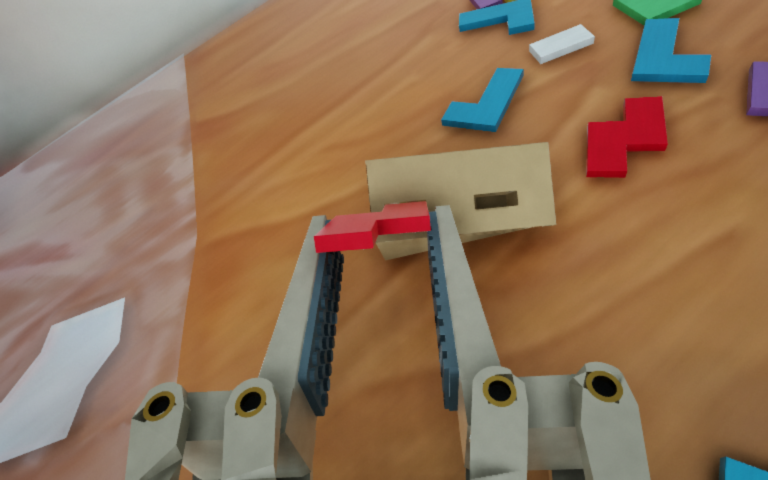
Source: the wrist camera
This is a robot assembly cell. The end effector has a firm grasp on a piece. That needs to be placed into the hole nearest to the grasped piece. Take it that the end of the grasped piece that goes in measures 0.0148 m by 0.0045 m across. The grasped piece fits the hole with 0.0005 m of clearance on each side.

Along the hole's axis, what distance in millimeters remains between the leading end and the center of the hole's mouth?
Can't tell exactly when looking along the axis: probably 0 to 9 mm. A look from the side would settle it.

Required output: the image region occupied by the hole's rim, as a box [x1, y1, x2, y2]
[382, 199, 427, 218]

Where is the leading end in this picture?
(405, 209)

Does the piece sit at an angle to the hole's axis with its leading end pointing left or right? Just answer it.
Right

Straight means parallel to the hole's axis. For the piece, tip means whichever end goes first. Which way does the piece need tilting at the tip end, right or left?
Left

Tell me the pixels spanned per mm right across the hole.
2.8

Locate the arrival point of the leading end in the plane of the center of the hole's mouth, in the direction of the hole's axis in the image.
(405, 209)

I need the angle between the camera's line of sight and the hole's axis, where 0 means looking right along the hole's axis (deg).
5°

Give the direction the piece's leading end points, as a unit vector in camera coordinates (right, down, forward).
[0.07, -0.23, 0.97]

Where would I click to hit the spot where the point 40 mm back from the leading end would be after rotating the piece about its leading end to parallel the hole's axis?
(413, 198)

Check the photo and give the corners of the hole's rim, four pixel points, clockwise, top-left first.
(382, 203), (426, 199), (427, 214), (384, 218)

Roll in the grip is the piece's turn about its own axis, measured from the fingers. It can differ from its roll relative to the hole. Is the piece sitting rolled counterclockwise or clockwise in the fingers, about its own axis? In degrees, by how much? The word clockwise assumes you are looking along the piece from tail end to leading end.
0°

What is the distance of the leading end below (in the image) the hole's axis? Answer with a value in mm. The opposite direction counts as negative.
0.1

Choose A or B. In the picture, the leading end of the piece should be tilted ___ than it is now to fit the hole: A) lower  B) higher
A

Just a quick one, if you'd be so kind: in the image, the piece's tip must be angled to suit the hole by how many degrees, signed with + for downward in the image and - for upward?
+13°

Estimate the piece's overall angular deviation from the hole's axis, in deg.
14°
